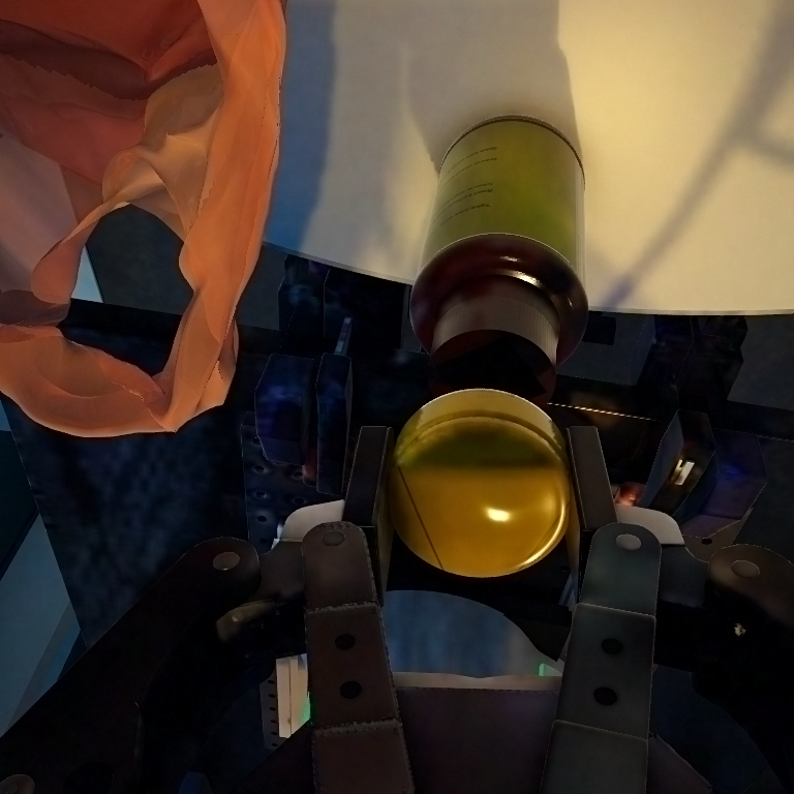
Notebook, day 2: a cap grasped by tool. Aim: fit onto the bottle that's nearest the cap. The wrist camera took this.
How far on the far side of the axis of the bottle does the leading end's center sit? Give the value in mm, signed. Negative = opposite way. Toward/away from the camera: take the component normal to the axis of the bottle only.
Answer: -0.5
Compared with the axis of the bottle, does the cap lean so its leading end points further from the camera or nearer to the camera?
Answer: further
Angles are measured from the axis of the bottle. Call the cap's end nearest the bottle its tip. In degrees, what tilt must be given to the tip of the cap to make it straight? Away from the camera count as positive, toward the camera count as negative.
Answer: -15.8°
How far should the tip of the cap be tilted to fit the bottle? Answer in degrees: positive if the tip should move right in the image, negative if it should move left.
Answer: +2.4°
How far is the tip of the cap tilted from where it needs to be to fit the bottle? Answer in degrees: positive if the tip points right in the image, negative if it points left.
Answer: -2.4°
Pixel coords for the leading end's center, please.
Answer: x=480, y=466
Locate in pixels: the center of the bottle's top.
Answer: x=490, y=379
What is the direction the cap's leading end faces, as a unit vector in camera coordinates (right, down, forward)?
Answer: [0.10, -0.46, 0.88]
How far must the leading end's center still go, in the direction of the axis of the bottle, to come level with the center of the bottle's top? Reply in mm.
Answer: 30.7 mm
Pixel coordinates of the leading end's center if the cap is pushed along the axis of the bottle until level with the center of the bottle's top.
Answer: x=489, y=377
